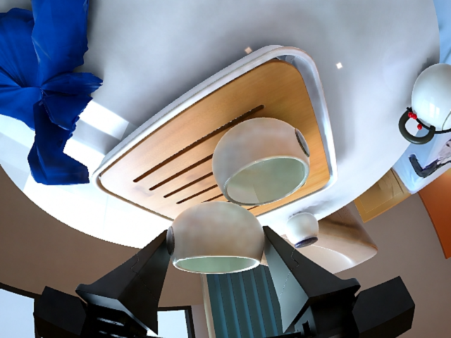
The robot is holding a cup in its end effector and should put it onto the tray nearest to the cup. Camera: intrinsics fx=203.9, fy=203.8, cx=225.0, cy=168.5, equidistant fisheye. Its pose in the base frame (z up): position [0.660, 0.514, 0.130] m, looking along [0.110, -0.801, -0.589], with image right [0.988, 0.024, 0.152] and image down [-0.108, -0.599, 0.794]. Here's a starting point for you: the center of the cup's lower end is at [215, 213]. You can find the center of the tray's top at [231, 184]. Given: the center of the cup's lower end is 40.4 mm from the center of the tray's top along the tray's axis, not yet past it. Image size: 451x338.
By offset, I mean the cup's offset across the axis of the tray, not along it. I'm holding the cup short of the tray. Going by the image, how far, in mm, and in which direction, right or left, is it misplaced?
17.3 mm, left

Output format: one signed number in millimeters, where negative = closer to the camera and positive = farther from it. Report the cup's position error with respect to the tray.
-30.3

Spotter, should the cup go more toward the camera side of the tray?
No

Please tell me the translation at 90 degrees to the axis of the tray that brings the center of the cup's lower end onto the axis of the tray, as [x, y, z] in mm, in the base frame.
[20.3, -28.4, 0.0]

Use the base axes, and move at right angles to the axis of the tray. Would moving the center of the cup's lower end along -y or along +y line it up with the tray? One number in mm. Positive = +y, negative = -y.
-28.4

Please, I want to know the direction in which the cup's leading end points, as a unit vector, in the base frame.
[0.11, -0.04, -0.99]

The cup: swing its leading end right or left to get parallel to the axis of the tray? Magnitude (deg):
Left, 6°

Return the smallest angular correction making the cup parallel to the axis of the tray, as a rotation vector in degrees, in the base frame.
[3, 6, 0]

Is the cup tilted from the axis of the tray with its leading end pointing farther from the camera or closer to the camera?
Farther

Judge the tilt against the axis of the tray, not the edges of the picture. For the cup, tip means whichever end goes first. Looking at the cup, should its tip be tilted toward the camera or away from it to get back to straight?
toward
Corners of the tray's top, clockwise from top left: [92, 182], [292, 49], [331, 183], [208, 232]
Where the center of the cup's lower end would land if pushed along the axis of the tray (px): [209, 169]
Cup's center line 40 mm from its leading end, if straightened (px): [223, 266]
